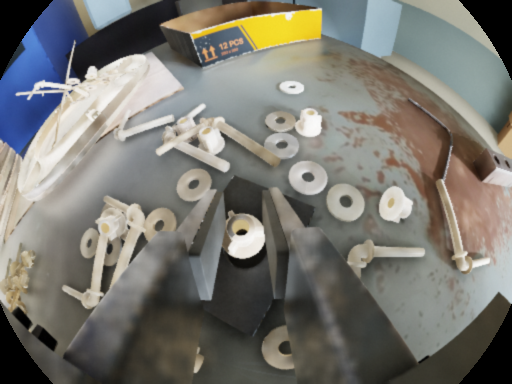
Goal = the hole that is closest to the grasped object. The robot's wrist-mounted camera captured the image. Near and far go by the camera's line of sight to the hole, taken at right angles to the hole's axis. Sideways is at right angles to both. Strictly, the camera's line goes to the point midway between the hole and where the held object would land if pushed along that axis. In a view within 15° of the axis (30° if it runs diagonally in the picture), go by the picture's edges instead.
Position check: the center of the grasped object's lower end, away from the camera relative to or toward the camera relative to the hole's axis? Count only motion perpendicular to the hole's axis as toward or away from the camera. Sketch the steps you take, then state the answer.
Lower end at (242, 236), hole at (244, 246)
Gap along the axis ≈ 4.1 mm
Pushed straight in, it lands at (243, 238)
Its miss has a component of 7.4 px away from the camera
Scale that way ≈ 1.75 px/mm
Offset = 7.4 / 1.75 = 4.2 mm
Final answer: away

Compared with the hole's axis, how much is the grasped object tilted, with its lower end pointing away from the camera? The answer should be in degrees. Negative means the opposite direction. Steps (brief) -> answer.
Lower end at (242, 236)
10 mm back along its center line: (241, 231)
If it were straight, that would be at (239, 230)
The difference has a component of 2.5 px toward the camera
At about 1.95 px/mm, that's 2.5 / 1.95 = 1.3 mm
Its tail end leans asin(1.3 / 10) = 7° that way, so its lower end points away from the camera
Final answer: 7

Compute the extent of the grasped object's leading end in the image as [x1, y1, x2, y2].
[220, 215, 264, 258]

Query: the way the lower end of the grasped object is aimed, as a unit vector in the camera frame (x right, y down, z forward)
[-0.03, 0.43, 0.90]

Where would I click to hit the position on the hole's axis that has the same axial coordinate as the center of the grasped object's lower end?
(243, 244)
